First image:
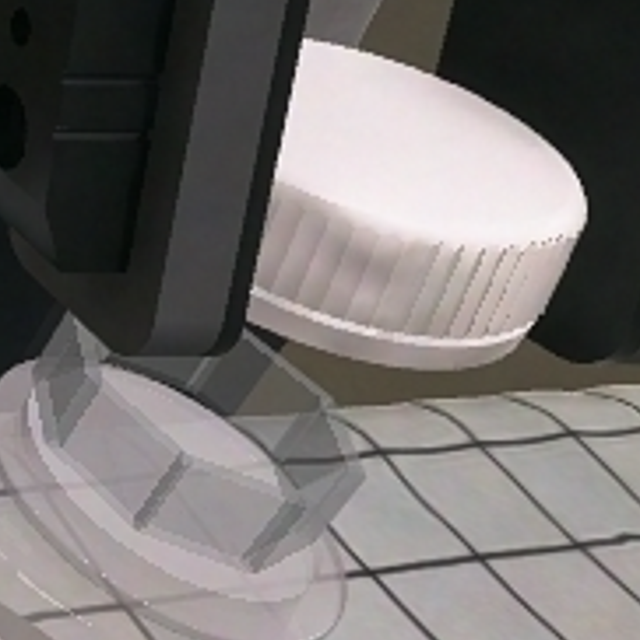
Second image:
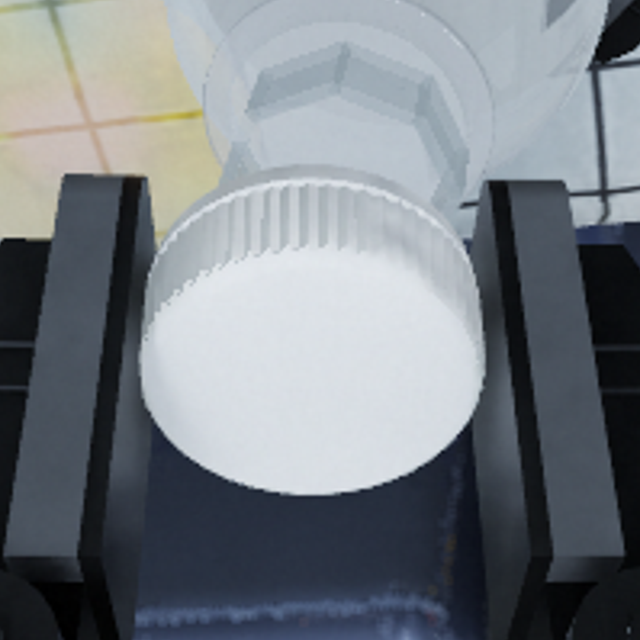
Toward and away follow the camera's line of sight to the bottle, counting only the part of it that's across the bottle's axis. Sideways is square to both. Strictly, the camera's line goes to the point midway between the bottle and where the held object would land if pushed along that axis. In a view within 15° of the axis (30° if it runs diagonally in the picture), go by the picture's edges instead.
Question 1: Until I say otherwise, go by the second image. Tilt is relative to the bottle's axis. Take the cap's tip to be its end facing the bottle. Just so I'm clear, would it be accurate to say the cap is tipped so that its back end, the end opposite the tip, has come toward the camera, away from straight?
No
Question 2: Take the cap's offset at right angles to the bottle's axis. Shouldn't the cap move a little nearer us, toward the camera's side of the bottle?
Yes
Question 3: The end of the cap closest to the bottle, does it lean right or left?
It leans left.
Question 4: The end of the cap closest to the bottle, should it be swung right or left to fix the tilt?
It should be swung right.
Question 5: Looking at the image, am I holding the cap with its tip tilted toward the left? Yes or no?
Yes
